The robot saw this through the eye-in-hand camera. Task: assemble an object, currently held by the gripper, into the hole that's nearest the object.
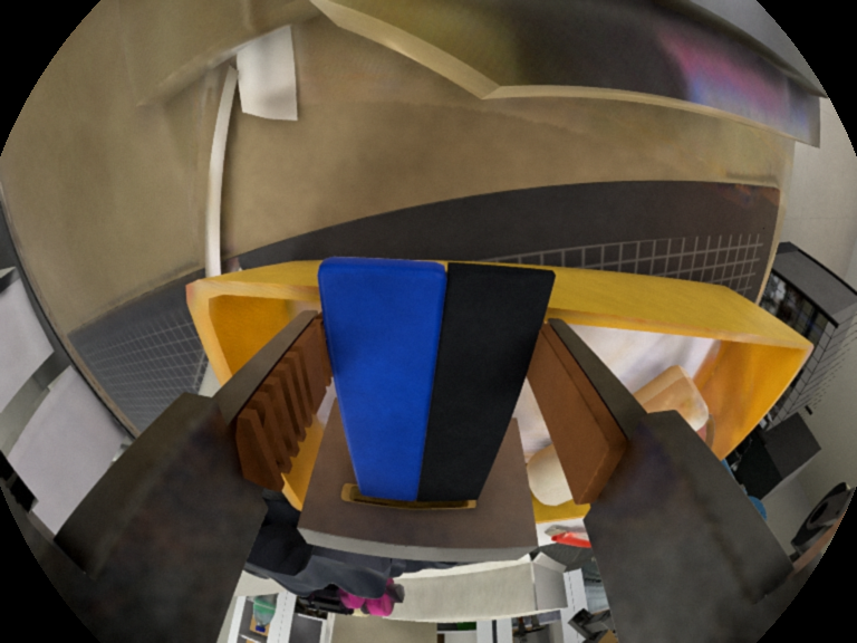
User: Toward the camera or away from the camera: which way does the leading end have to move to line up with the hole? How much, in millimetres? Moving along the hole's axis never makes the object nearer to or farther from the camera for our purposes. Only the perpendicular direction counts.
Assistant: Toward, 1 mm
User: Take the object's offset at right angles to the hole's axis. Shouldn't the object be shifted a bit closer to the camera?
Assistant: Yes
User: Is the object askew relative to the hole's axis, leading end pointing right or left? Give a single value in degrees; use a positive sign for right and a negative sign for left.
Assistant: 4
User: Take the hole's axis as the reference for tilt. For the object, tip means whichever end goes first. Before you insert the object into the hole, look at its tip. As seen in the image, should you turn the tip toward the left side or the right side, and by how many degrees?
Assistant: The left side, 4 degrees
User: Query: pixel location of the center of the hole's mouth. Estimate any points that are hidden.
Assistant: (409, 500)
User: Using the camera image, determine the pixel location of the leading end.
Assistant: (420, 496)
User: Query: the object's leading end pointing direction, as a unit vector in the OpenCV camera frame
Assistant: [-0.07, 0.82, 0.57]
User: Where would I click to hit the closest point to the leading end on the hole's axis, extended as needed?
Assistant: (410, 496)
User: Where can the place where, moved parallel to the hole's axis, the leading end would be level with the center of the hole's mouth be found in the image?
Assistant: (419, 500)
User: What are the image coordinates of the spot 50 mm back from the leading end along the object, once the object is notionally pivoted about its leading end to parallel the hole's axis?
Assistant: (442, 427)
